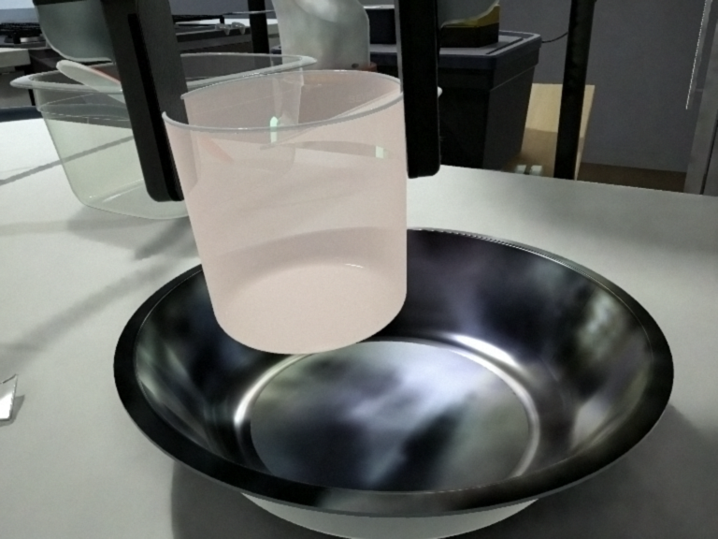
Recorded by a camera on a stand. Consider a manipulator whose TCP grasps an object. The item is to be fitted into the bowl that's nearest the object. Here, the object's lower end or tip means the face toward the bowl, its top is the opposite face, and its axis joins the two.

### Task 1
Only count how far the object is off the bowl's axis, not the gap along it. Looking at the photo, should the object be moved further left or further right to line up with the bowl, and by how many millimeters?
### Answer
Further right, 18.3 mm

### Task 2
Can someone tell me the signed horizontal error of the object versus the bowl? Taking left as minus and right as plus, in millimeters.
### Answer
-18.3 mm

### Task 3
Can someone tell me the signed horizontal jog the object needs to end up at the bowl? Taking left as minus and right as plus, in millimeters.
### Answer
+18.3 mm

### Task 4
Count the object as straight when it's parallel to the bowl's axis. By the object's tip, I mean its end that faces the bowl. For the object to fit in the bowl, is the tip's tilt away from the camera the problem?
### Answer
Yes

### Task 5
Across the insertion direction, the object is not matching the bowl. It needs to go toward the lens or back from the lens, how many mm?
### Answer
Back from the lens, 10.1 mm.

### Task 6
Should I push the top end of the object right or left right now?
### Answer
Right

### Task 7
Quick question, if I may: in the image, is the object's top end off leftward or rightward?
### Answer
It is off 3° leftward.

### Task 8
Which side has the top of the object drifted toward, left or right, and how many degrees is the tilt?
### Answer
Left, 3°
